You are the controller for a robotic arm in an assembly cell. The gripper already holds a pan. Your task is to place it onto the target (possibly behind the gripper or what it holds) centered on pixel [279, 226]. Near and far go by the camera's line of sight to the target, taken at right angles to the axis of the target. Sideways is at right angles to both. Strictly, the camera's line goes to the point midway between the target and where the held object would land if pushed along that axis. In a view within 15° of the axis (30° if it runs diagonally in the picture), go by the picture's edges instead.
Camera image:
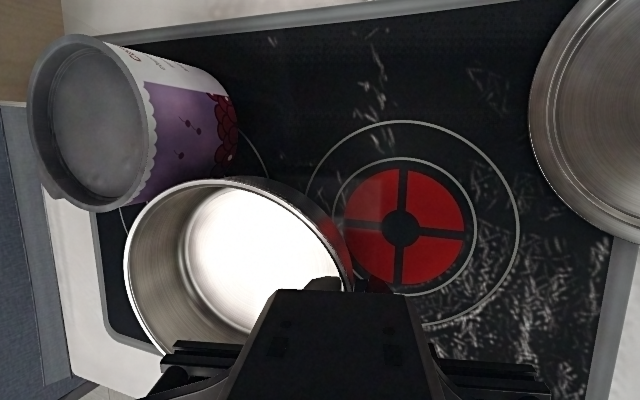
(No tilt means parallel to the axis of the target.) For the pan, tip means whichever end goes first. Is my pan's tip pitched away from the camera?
Yes.
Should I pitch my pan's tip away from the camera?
No.
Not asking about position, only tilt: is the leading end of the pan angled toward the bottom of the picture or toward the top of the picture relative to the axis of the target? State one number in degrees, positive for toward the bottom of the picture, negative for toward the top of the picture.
-8.9
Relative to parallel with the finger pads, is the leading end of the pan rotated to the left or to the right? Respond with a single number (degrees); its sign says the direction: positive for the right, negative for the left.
7.2
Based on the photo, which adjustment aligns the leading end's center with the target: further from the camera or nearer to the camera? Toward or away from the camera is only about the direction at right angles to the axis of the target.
Nearer
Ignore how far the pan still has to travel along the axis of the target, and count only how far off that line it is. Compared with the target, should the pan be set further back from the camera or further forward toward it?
Further forward
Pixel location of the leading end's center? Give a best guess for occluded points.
(260, 266)
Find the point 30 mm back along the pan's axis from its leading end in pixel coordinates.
(229, 302)
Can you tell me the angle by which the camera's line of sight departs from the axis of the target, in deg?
31.6°
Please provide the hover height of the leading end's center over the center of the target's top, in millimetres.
12.5 mm
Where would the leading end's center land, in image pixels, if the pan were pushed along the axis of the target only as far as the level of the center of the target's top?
(273, 257)
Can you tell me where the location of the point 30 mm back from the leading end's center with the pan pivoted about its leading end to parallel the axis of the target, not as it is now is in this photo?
(220, 294)
